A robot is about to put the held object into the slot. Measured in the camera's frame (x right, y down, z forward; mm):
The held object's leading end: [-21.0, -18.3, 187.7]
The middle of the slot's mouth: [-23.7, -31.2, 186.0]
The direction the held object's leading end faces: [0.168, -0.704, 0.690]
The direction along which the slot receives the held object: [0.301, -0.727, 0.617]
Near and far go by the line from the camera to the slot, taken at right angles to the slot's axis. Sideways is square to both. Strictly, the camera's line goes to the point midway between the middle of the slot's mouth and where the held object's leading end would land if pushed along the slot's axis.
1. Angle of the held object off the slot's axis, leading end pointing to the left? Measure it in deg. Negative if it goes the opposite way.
5.1
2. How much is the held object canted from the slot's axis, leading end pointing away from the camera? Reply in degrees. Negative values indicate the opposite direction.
7.2
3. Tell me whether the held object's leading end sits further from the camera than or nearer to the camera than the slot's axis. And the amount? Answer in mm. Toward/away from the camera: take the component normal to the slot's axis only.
Further, 6.2 mm
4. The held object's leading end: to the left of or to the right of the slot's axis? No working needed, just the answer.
Right
